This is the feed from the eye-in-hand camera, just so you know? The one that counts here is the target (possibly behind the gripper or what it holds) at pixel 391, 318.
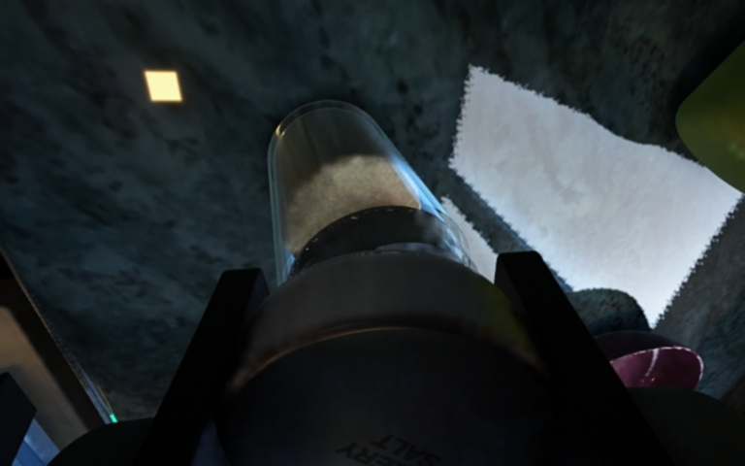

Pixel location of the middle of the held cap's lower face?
(383, 367)
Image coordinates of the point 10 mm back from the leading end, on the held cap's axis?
(386, 422)
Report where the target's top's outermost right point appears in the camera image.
(482, 284)
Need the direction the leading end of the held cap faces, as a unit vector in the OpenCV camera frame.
[-0.02, -0.47, 0.88]
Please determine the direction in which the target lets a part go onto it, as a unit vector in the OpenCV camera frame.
[-0.25, -0.56, 0.79]
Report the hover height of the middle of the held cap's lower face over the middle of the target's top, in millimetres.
14.4 mm
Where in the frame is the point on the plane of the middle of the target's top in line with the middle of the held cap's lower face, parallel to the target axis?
(363, 305)
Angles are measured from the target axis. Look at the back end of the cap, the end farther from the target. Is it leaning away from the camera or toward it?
Toward it
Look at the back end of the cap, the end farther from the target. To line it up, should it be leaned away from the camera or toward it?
Away
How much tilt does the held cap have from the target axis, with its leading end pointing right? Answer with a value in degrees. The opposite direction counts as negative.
11
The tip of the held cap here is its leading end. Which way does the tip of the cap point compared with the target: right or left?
Right
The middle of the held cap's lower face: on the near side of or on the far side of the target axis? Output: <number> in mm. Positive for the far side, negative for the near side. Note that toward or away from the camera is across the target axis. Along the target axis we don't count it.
-6.6
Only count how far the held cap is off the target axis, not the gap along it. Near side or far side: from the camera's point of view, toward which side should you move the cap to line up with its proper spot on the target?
Far side
